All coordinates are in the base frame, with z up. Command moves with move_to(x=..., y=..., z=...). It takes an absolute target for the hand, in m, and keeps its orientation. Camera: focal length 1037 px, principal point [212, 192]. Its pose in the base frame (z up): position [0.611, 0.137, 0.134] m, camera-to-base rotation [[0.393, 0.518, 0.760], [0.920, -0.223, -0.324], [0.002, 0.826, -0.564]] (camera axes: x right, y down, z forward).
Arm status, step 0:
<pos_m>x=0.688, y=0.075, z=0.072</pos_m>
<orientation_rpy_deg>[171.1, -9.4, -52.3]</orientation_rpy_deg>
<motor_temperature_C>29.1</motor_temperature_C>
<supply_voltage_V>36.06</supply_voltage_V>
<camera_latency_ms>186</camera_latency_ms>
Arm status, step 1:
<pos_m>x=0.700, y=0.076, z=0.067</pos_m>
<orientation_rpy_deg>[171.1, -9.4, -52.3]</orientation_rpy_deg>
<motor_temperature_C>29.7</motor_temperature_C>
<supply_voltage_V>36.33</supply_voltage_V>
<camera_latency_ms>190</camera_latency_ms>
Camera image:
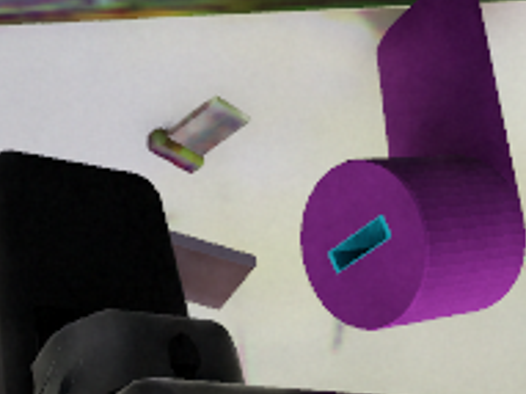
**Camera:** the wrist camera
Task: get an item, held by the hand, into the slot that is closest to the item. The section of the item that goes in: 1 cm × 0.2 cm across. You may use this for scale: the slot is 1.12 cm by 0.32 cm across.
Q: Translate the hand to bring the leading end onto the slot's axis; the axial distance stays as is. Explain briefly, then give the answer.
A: Now at x=0.700, y=0.076, z=0.067
Move by x=-0.001, y=-0.001, z=-0.003
x: 0.700 - 0.001 = 0.699
y: 0.076 - 0.001 = 0.075
z: 0.067 - 0.003 = 0.064
Answer: move_to(x=0.699, y=0.075, z=0.064)
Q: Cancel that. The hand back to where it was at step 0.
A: move_to(x=0.688, y=0.075, z=0.072)
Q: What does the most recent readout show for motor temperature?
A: 29.7 C
